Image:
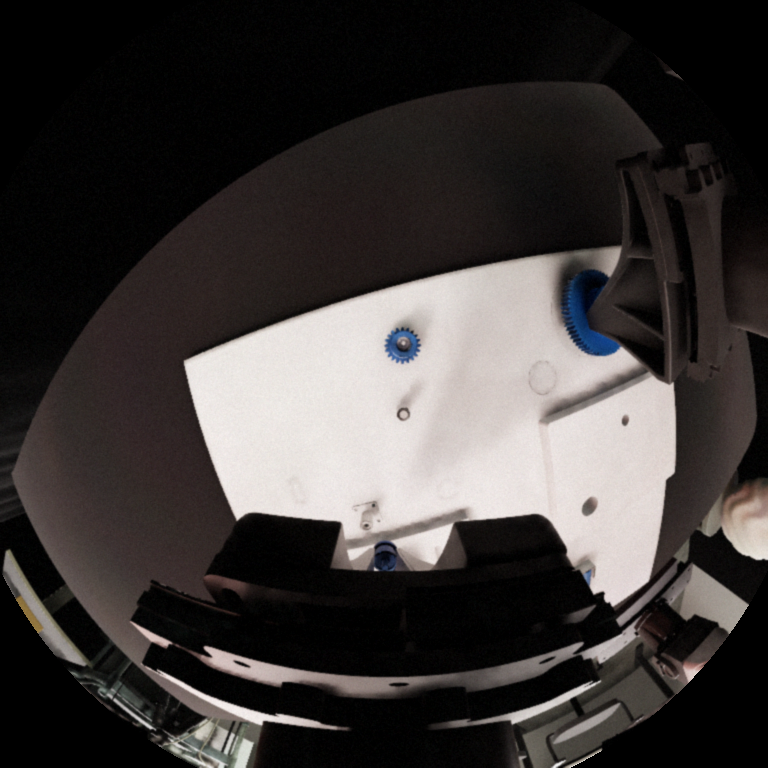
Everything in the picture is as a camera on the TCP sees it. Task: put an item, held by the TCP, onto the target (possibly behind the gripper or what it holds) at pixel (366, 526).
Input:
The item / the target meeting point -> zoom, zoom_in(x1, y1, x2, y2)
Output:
zoom_in(330, 510, 430, 610)
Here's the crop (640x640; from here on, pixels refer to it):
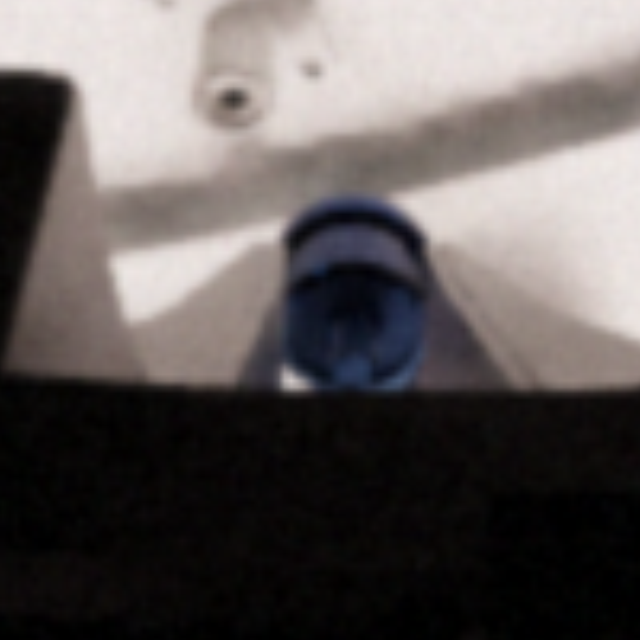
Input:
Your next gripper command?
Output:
Swing the item's tail end 12 deg away from the camera, pivoting on its leading end. Shift the item 11.6 mm left and 2.8 mm toward the camera. Then push it straight on.
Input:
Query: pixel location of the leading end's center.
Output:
[351, 263]
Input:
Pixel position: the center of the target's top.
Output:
[232, 106]
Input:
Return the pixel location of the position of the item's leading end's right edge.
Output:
[432, 265]
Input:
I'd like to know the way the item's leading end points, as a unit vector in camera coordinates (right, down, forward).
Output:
[-0.01, 0.15, 0.99]
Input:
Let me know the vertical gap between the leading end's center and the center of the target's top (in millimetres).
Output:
23.0
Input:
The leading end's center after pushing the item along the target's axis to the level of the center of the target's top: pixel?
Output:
[349, 133]
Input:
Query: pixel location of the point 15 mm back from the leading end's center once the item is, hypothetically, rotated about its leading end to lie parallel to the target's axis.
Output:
[353, 364]
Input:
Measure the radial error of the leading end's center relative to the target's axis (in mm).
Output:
12.0
